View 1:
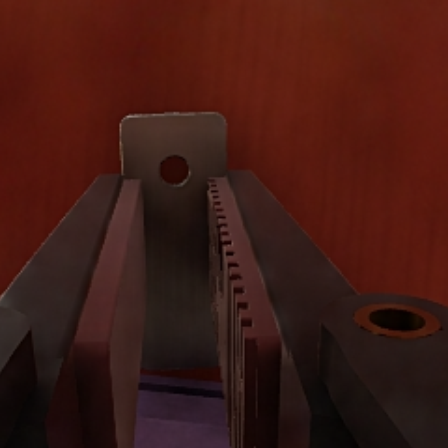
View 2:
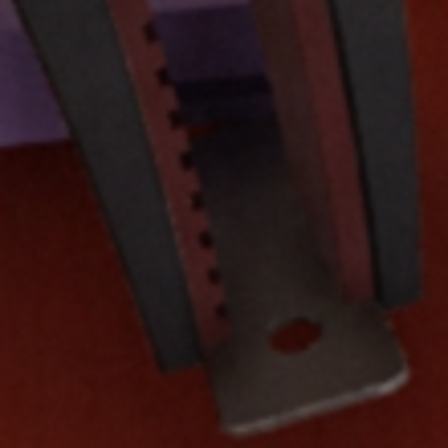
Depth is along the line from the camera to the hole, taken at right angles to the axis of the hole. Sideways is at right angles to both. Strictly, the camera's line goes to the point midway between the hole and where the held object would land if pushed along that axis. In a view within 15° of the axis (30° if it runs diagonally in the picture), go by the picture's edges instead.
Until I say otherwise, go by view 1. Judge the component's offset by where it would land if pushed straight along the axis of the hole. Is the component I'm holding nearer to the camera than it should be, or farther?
It's farther than it should be.

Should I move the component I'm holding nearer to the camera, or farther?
I should move it nearer.

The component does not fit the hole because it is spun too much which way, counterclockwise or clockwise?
counterclockwise

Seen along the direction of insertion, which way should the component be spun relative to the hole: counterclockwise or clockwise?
It should be spun clockwise.

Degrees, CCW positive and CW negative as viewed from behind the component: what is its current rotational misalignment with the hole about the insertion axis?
12°

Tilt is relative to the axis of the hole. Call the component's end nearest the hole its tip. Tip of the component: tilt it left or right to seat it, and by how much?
Left by 3°

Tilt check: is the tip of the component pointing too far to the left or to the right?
right

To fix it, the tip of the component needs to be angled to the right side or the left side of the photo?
It needs to be angled to the left side.

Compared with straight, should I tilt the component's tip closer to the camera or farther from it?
Farther from the camera.
